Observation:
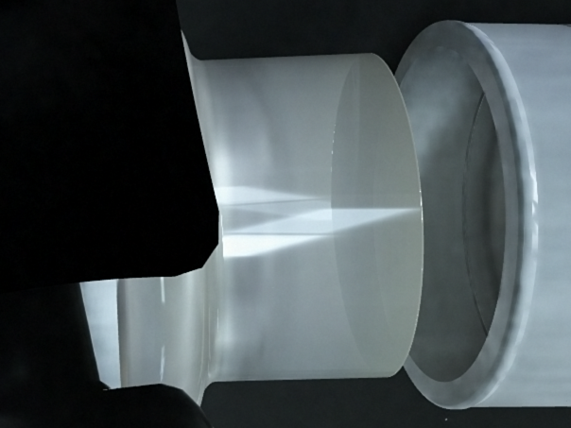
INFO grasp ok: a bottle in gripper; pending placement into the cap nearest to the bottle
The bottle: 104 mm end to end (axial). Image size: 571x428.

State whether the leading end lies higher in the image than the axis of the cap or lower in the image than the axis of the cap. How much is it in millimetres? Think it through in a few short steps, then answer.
Leading end at (370, 213), cap at (430, 212)
Gap along the axis ≈ 5.5 mm
Pushed straight in, it lands at (420, 213)
Its miss has a component of 1.3 px down in the image
Scale that way ≈ 9.29 px/mm
Offset = 1.3 / 9.29 = 0.1 mm
=> Lower, 0.1 mm
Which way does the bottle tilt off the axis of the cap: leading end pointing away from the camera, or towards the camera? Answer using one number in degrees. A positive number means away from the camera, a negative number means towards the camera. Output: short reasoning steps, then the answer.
If it were straight, the bottle would be seen about 73° from end-on
It's seen about 75° from end-on
Its rear end leans 75 - 73 = 2° away from the camera, so its leading end points towards the camera
=> -2
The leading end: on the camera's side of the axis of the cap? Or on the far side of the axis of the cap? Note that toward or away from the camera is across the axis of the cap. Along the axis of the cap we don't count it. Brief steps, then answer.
Leading end at (370, 213), cap at (430, 212)
Gap along the axis ≈ 5.5 mm
Pushed straight in, it lands at (420, 213)
Its miss has a component of 9.8 px away from the camera
Scale that way ≈ 3.42 px/mm
Offset = 9.8 / 3.42 = 2.9 mm
=> Far side
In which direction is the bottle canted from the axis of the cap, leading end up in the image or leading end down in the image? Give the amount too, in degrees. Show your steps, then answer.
Leading end at (370, 213)
10 mm back along its center line: (278, 217)
If it were straight, that would be at (278, 213)
The difference has a component of 3.8 px down in the image
At about 9.11 px/mm, that's 3.8 / 9.11 = 0.4 mm
Its rear end leans asin(0.4 / 10) = 2° that way, so its leading end points up in the image
=> Up, 2°
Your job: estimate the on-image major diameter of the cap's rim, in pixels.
334 px
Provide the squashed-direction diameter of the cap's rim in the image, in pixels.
126 px
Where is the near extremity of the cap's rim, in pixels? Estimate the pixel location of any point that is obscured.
(507, 212)
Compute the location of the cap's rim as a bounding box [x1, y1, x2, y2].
[379, 46, 506, 380]
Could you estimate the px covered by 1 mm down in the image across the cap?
9.4
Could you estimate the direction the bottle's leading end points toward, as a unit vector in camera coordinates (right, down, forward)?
[1.00, -0.04, -0.05]
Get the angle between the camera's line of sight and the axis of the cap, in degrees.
70°
